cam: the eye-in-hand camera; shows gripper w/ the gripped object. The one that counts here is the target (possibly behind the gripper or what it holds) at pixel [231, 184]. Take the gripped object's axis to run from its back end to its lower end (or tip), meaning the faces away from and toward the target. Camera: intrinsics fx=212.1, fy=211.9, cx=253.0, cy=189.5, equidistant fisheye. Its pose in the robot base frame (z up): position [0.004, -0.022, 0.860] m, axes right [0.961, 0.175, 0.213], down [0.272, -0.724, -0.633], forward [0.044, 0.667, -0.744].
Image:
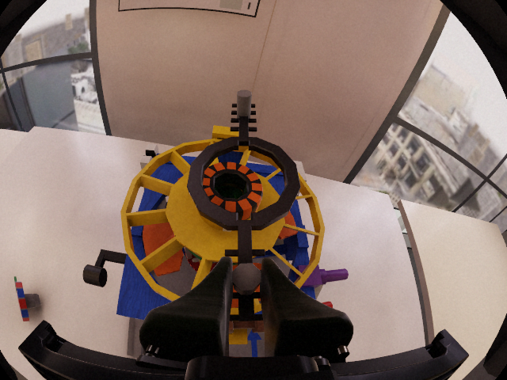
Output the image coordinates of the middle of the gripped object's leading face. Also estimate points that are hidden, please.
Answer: (243, 180)
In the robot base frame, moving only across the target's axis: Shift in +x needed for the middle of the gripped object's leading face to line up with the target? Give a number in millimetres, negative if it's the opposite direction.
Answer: -10.9
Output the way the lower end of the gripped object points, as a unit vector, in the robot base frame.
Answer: [0.13, 0.14, -0.98]
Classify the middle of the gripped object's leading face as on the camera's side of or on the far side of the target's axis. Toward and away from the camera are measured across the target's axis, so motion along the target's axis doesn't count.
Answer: camera's side
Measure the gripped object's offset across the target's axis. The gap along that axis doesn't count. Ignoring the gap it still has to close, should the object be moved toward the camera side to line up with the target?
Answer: No
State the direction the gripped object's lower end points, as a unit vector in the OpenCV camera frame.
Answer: [-0.06, 0.55, 0.83]
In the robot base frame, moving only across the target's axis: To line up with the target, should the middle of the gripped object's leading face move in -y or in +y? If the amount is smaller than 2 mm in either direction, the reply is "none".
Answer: +y
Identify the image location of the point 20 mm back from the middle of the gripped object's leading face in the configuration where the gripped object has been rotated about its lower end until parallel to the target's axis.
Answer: (248, 162)
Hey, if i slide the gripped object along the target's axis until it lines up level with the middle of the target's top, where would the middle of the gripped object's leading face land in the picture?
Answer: (238, 199)
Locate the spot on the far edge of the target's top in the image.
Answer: (236, 162)
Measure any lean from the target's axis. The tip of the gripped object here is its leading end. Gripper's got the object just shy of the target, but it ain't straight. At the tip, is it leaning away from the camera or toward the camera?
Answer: Away
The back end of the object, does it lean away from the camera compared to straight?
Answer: No
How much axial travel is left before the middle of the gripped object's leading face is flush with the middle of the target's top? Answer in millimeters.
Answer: 25.8 mm
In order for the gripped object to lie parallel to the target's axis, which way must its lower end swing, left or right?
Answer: left
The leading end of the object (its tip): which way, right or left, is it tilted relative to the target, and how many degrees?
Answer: Right, 8°
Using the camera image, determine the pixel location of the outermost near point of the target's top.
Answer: (224, 210)
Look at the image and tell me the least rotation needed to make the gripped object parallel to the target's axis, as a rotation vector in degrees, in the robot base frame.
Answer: [-8, 8, 0]
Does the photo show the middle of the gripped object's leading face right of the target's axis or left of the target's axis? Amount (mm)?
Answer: 9.9 mm right
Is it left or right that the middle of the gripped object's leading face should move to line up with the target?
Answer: left
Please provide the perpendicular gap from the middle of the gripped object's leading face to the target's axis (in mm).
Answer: 19.1
